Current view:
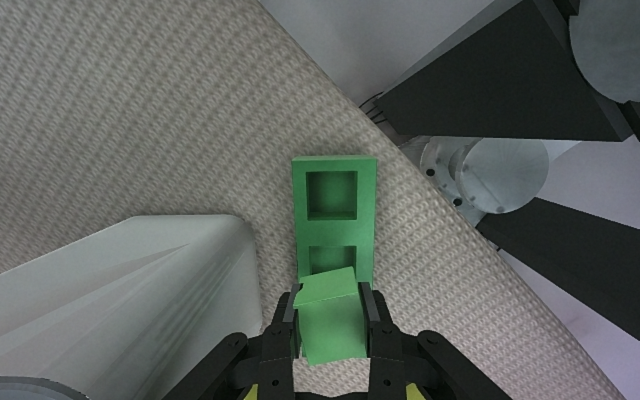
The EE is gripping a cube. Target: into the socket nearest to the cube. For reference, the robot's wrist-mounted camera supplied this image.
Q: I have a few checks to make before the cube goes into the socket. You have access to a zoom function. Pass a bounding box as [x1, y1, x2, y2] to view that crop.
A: [270, 210, 430, 370]
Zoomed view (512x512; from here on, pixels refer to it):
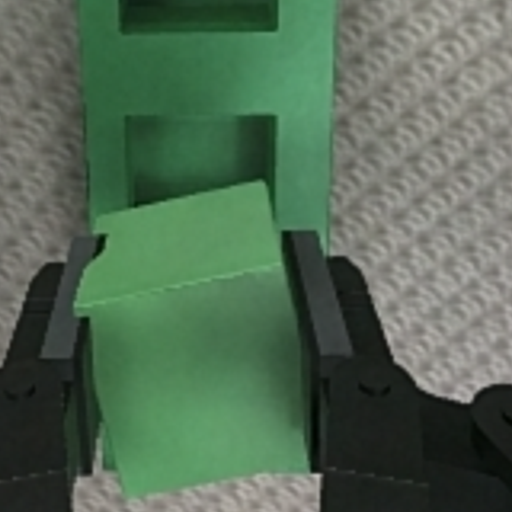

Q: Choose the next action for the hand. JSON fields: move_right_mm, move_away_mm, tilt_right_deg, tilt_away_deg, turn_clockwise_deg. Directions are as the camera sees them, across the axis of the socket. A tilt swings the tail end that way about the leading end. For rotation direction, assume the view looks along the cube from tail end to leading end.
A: {"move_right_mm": 0.8, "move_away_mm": -2.1, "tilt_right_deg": 0, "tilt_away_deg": 8, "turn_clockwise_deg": 13}

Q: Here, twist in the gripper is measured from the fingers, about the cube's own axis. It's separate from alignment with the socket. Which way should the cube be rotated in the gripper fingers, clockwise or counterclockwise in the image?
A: Clockwise

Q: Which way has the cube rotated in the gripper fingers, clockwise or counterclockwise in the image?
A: Counterclockwise

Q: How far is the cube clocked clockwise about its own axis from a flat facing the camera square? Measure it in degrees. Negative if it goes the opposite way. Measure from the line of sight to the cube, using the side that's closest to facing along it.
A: -12
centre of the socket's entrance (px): [200, 183]
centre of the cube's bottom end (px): [200, 276]
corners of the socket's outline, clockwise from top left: [123, 115], [277, 113], [275, 248], [128, 248]
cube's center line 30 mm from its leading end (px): [201, 363]
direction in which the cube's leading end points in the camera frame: [0.04, -0.12, 0.99]
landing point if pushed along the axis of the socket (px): [197, 190]
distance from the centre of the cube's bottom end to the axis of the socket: 2.2 mm
